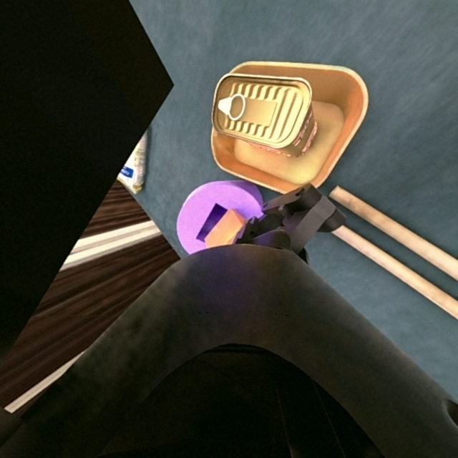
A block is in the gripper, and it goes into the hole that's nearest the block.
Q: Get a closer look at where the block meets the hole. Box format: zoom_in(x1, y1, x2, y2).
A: zoom_in(160, 160, 300, 300)
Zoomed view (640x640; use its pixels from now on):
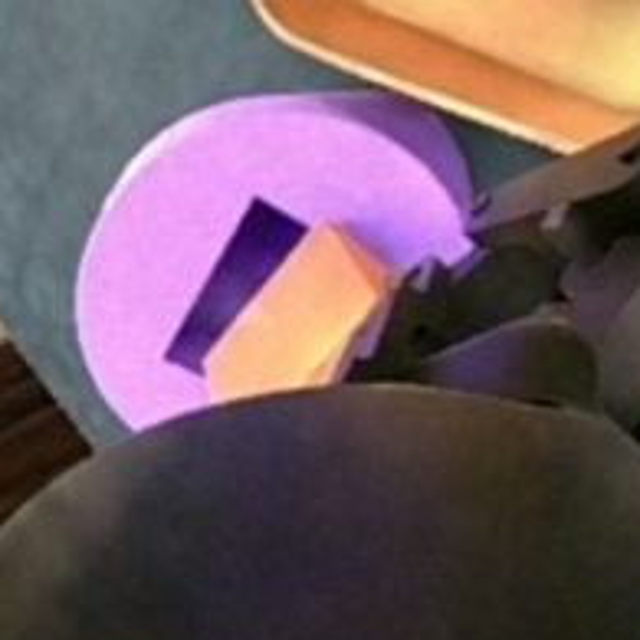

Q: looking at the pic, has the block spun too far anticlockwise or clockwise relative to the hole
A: clockwise

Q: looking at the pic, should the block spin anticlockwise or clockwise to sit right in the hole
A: anticlockwise

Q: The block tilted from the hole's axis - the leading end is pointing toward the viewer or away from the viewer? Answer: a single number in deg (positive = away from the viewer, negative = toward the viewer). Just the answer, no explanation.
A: -3.1

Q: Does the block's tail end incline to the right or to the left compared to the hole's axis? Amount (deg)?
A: right, 5.5°

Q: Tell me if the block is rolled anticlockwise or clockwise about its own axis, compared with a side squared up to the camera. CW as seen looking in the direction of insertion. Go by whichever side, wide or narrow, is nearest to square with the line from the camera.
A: anticlockwise

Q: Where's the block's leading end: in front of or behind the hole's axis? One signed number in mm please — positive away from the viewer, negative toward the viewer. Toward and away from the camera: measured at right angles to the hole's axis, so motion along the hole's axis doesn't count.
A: 5.0
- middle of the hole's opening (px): [285, 319]
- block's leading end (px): [325, 334]
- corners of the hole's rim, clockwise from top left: [254, 194], [410, 281], [311, 425], [159, 358]
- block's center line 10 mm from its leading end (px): [335, 351]
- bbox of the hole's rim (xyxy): [159, 194, 410, 425]
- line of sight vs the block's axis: 32.0°
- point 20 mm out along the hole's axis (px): [293, 351]
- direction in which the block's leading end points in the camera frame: [-0.25, -0.43, 0.87]
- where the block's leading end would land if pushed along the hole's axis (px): [322, 324]
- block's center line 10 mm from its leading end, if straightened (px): [331, 350]
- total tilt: 6.3°
